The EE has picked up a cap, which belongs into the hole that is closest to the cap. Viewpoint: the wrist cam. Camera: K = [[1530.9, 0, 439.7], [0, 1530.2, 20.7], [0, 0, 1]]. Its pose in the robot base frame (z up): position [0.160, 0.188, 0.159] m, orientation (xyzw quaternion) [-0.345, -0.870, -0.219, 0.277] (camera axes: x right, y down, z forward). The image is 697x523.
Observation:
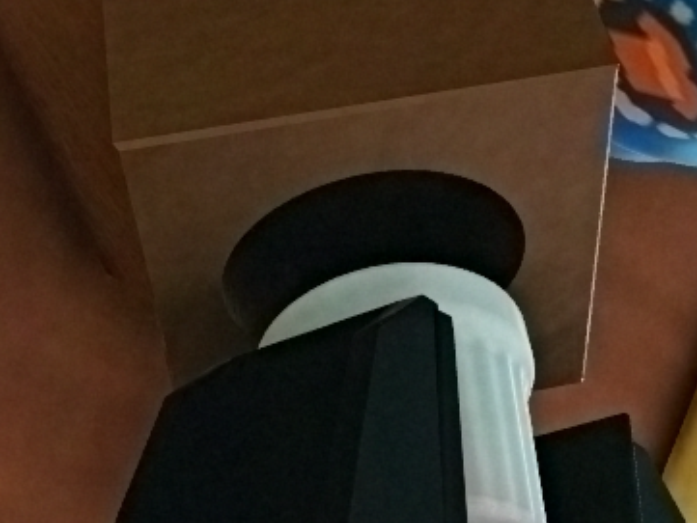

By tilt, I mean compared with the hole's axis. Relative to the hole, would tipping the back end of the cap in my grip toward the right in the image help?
Yes
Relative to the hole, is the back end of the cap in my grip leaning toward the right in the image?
No
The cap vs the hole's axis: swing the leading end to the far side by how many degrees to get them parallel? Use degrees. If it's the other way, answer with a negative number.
-4
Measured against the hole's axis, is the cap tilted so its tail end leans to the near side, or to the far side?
near side
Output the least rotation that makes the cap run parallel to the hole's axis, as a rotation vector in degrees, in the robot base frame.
[-4, 0, 3]
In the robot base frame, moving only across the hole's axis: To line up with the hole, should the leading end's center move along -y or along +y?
-y
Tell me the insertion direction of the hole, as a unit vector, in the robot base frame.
[-0.61, -0.16, -0.78]
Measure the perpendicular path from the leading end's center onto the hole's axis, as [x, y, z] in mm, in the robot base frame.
[-1.4, -5.6, 2.3]
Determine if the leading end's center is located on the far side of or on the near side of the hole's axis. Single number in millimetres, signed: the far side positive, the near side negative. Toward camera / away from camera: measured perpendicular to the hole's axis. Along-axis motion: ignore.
6.2
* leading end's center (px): [390, 347]
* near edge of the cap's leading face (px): [372, 260]
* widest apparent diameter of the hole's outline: 308 px
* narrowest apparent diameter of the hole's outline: 179 px
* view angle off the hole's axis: 55 degrees
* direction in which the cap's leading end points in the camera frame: [-0.17, -0.65, 0.74]
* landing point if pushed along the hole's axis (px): [381, 307]
